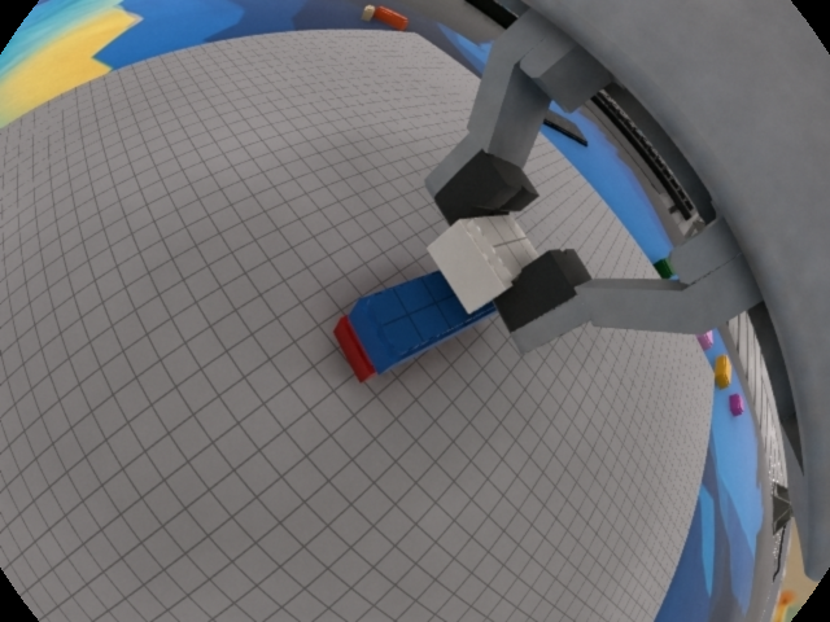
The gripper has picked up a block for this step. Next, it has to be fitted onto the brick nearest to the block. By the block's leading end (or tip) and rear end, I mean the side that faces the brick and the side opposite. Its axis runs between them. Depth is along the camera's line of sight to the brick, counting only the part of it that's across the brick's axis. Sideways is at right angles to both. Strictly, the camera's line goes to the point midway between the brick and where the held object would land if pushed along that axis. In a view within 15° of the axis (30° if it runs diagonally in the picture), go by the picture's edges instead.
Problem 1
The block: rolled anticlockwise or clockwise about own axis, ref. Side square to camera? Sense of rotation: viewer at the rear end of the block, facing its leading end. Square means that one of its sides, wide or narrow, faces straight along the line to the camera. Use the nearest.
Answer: Clockwise
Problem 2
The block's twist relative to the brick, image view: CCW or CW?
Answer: CCW
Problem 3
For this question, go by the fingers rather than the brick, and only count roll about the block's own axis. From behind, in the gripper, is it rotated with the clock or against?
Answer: against
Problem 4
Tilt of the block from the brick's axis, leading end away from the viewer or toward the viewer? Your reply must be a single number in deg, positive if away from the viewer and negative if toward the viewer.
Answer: -16
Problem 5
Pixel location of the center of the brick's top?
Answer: (460, 292)
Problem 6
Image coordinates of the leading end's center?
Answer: (473, 270)
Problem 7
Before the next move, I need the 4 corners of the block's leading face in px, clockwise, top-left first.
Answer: (425, 247), (477, 237), (511, 288), (468, 314)
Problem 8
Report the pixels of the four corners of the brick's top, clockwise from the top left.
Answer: (365, 297), (502, 248), (528, 289), (398, 356)
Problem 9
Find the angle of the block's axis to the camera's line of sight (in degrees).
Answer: 62°
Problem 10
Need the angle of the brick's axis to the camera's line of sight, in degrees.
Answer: 43°
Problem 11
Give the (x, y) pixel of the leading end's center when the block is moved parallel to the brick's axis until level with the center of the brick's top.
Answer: (457, 285)
